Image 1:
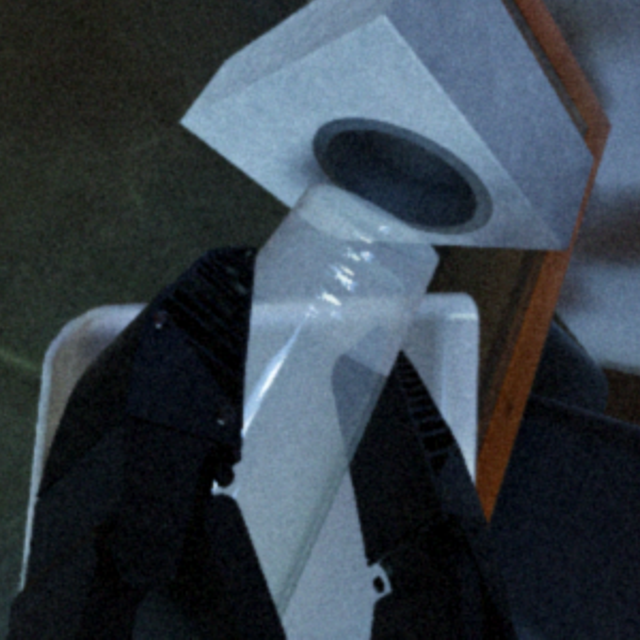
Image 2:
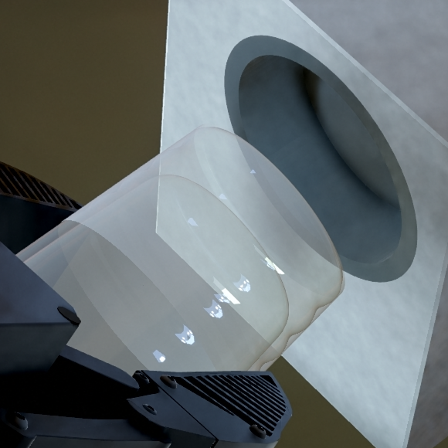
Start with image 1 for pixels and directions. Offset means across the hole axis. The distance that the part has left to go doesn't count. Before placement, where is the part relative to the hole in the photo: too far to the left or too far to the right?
It's too far to the left.
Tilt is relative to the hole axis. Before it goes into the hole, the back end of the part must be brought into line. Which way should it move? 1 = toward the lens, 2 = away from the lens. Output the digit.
1
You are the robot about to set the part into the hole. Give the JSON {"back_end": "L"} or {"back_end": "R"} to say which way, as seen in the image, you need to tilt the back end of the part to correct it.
{"back_end": "R"}
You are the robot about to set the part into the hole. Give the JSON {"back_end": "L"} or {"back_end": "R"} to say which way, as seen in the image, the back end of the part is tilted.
{"back_end": "L"}
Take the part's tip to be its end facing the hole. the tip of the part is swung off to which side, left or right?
right
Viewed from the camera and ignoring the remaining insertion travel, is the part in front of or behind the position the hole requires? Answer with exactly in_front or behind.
behind
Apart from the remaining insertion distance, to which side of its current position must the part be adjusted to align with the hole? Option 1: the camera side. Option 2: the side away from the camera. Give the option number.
1
